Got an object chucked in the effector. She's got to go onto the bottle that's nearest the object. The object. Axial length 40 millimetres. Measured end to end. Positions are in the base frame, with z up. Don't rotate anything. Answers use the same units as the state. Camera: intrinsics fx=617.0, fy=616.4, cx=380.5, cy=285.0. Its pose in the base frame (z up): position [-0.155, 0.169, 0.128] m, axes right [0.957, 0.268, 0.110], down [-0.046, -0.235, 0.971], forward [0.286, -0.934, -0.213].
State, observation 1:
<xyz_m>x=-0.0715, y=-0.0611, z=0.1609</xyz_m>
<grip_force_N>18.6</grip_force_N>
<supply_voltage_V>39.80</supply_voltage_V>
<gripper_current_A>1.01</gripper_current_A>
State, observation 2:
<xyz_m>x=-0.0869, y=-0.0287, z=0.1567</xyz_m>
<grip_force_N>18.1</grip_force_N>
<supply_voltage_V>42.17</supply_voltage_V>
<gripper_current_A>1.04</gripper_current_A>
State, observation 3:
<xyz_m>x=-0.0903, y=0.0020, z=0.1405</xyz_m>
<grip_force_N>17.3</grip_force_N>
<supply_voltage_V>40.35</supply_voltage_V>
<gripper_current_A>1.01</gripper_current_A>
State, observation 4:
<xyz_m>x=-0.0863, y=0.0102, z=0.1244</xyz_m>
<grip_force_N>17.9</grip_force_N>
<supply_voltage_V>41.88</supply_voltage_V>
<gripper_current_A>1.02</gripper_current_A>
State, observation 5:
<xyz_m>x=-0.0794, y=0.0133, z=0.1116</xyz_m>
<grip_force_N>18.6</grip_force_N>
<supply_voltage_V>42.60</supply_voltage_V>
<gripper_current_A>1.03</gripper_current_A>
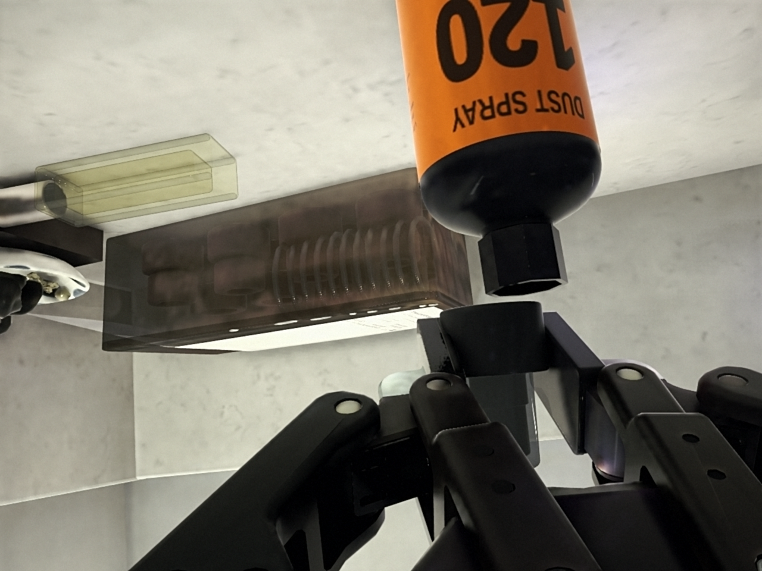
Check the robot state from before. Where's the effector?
x=-0.0794, y=0.0133, z=0.1116
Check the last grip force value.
18.6 N
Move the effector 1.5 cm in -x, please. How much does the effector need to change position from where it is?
x=-0.0150, y=0.0000, z=0.0000
